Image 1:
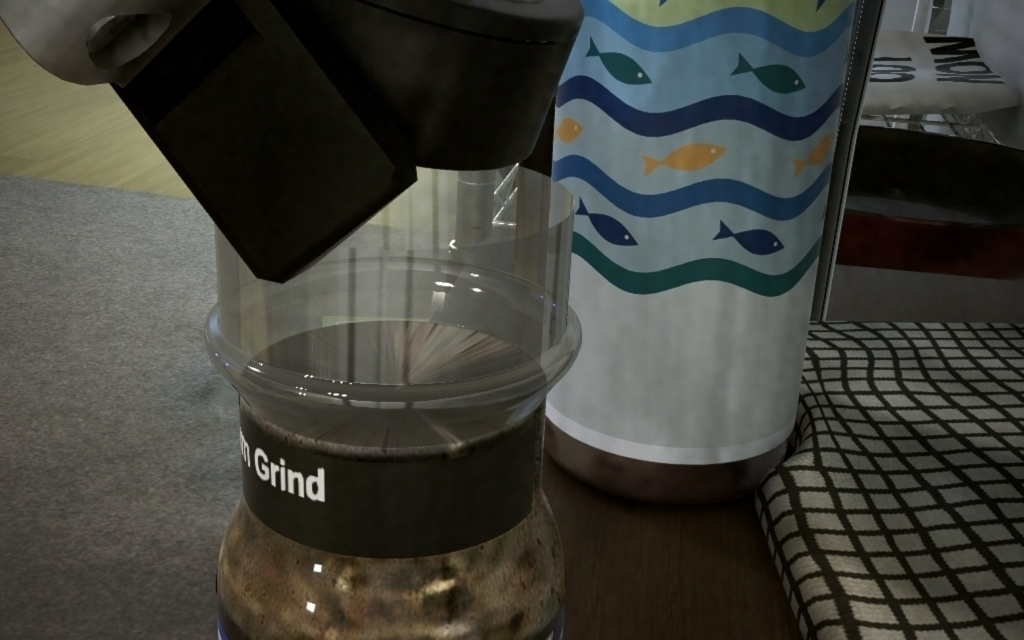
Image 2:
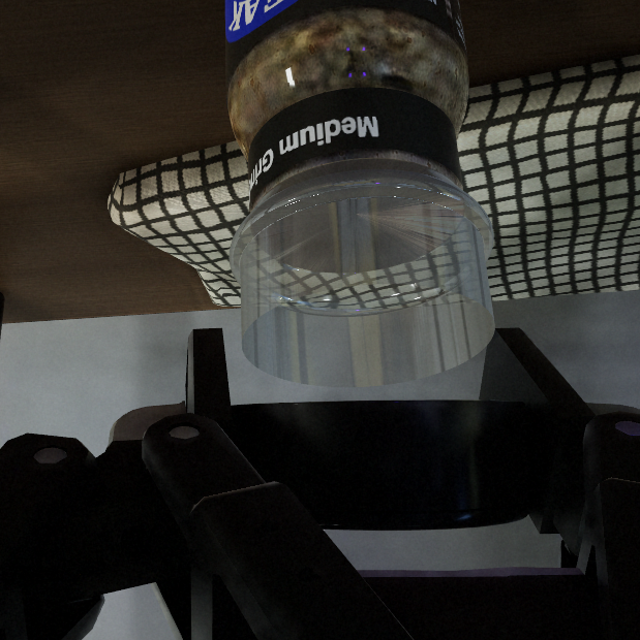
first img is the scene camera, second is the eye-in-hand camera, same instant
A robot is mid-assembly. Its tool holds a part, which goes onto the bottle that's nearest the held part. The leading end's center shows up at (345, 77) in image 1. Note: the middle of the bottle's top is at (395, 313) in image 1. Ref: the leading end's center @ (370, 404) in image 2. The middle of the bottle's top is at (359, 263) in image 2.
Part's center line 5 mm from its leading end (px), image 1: (357, 40)
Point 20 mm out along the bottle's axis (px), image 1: (397, 173)
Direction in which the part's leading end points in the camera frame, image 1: [-0.34, 0.84, 0.43]
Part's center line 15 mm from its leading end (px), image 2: (372, 490)
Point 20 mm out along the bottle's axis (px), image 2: (367, 355)
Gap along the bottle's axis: 32.3 mm
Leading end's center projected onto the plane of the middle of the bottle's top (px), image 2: (357, 246)
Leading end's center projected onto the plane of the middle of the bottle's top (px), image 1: (347, 309)
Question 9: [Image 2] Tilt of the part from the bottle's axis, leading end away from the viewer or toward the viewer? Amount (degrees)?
Toward, 18°
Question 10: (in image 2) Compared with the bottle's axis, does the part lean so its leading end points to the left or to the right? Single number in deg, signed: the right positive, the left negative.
3
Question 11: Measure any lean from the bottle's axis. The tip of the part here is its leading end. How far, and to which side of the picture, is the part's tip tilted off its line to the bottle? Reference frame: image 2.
3° to the right
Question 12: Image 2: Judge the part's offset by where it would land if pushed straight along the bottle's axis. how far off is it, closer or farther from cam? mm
closer, 6.8 mm
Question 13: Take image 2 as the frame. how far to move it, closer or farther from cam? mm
farther, 6.8 mm
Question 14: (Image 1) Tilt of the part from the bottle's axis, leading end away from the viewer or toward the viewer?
Away
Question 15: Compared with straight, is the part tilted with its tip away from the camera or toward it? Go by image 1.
It's tilted with its tip away from the camera.
